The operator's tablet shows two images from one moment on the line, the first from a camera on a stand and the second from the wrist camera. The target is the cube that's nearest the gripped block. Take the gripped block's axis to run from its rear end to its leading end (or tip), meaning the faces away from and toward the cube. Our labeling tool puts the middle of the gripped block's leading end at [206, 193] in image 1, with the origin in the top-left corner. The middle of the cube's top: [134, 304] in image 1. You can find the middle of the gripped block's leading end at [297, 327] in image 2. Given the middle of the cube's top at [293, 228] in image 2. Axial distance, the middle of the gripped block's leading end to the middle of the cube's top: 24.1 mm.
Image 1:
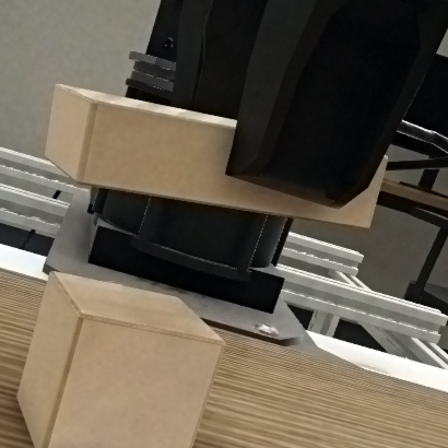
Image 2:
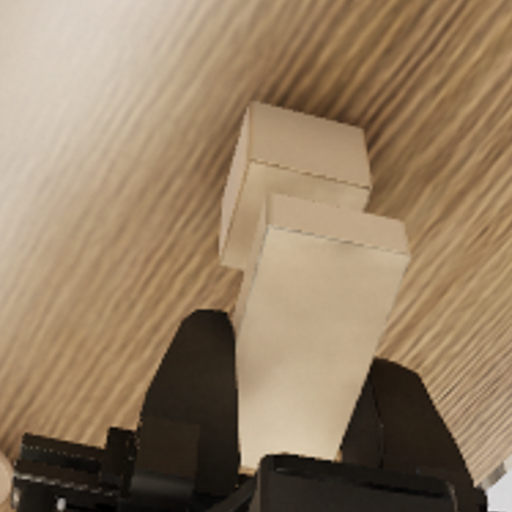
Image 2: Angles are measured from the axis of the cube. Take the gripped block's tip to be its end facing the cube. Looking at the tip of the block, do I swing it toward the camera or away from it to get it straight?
Toward
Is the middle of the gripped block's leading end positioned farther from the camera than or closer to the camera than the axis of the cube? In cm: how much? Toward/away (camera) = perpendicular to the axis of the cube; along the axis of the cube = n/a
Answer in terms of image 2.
Farther, 0.97 cm
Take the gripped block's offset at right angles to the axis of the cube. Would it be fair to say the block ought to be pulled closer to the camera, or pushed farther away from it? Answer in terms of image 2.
pulled
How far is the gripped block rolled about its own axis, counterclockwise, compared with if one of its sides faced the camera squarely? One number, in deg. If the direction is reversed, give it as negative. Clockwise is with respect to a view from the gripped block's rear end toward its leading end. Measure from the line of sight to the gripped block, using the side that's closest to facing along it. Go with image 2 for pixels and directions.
-18
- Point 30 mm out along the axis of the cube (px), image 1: [179, 155]
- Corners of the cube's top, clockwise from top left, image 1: [47, 268], [179, 296], [230, 343], [78, 314]
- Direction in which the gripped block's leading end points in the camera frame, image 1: [-0.20, 0.92, 0.34]
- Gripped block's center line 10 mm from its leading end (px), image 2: [299, 355]
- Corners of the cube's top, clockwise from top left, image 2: [248, 157], [375, 187], [335, 293], [216, 266]
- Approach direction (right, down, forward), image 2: [0.03, -0.60, 0.80]
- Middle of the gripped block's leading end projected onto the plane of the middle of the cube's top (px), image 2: [296, 262]
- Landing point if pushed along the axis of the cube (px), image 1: [171, 307]
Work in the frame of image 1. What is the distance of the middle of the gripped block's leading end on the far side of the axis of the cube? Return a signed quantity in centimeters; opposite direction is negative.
0.64
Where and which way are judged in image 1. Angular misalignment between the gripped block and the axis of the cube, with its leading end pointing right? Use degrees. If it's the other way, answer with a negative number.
5
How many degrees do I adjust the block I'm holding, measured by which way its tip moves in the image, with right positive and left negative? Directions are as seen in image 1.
-5°
